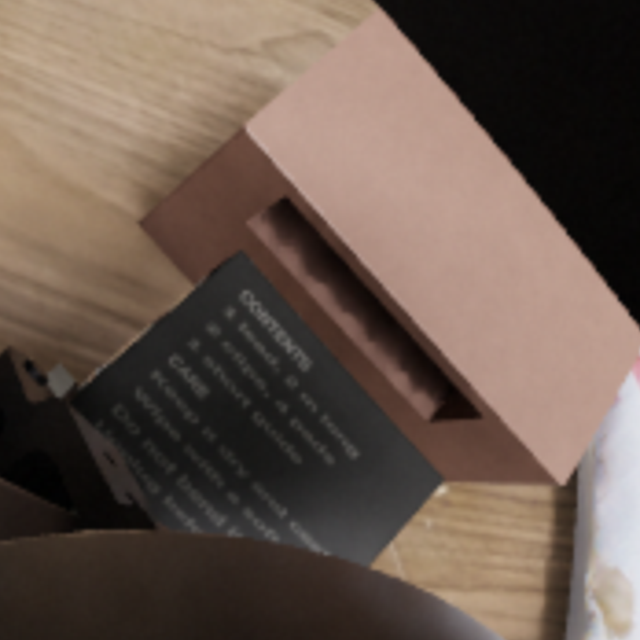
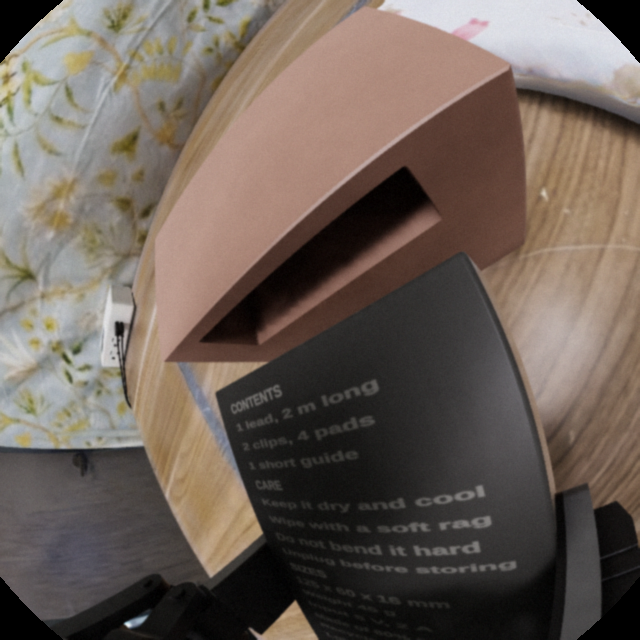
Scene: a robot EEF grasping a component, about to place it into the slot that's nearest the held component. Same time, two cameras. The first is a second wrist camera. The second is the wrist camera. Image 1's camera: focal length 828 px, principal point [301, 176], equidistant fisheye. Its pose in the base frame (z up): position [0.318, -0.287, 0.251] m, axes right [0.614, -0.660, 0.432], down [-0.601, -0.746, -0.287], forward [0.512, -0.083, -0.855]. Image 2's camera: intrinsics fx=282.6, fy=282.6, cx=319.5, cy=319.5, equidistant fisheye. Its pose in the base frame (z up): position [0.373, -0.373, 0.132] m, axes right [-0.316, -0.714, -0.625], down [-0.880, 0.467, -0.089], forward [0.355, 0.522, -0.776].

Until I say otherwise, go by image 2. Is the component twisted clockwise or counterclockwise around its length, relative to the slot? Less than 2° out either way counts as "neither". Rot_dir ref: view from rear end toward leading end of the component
counterclockwise
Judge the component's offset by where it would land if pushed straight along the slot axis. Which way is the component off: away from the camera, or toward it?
toward
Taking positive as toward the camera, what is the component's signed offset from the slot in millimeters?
+2 mm
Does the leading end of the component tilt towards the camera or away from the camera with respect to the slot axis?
towards
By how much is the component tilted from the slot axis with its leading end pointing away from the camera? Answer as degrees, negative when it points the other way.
-5
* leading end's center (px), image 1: [327, 373]
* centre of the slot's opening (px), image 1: [363, 319]
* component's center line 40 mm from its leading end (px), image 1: [203, 496]
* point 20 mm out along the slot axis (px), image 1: [312, 379]
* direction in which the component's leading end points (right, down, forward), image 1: [0.67, -0.58, 0.46]
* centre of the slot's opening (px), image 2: [306, 284]
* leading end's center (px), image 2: [328, 344]
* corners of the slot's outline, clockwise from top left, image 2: [198, 342], [405, 164], [443, 218], [259, 345]
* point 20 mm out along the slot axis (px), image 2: [333, 359]
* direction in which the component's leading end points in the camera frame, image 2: [-0.32, -0.91, 0.28]
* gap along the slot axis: 0.017 m
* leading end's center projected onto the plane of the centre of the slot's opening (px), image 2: [305, 280]
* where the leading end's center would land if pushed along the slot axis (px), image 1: [371, 322]
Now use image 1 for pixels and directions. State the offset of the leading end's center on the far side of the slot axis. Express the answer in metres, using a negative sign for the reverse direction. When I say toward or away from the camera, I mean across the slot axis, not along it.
-0.001
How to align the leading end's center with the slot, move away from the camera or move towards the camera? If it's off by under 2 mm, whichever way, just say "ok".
ok
